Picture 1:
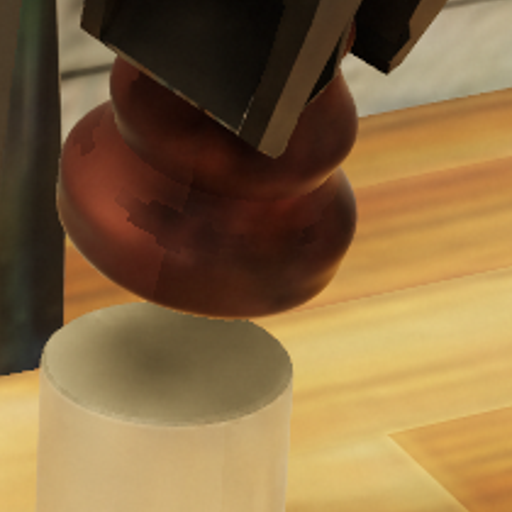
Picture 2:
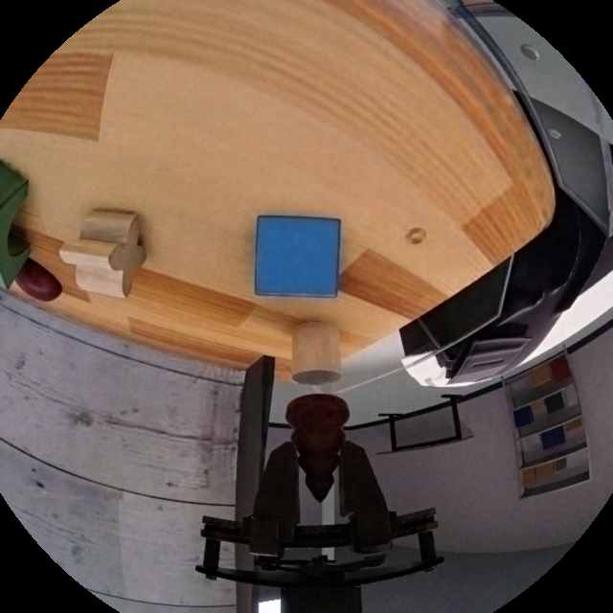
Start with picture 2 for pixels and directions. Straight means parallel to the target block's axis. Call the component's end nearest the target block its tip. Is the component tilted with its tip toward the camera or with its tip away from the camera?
It's tilted 13° with its tip away from the camera.
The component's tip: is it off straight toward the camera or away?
Away, by 13°.
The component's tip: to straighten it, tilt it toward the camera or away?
Toward, by 13°.
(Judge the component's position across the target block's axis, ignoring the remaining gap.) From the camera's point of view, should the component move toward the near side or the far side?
Toward the far side.
